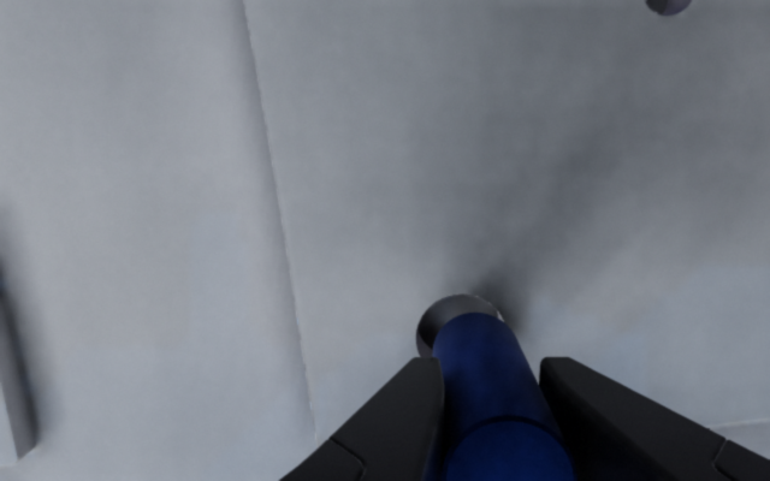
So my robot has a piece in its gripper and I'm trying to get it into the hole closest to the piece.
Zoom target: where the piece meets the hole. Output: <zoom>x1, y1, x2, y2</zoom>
<zoom>360, 211, 630, 481</zoom>
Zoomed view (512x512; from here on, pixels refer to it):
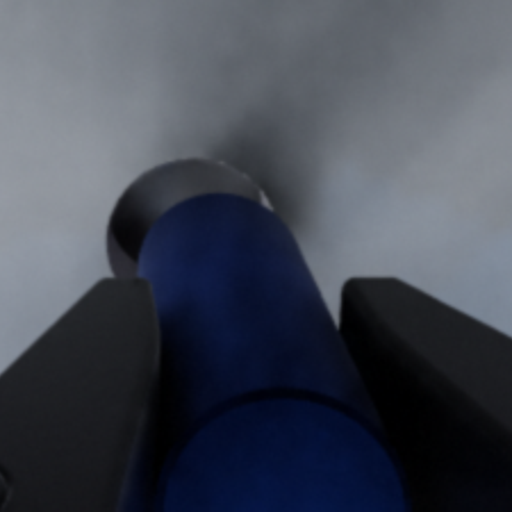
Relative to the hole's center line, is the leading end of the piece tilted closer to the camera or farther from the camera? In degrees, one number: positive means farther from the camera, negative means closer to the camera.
+1
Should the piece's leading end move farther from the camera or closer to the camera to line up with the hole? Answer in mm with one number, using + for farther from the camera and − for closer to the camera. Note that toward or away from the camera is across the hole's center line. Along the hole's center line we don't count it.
-2
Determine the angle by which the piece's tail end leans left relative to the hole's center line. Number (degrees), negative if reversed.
0
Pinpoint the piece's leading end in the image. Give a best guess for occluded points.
(219, 269)
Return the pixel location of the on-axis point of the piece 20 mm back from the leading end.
(239, 342)
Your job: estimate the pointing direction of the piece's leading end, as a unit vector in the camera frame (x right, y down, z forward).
[0.04, -0.15, 0.99]
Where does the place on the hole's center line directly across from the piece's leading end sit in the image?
(195, 258)
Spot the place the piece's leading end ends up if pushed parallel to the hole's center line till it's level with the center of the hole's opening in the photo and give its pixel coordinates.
(214, 251)
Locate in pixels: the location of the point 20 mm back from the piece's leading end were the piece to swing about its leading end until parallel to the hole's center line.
(240, 347)
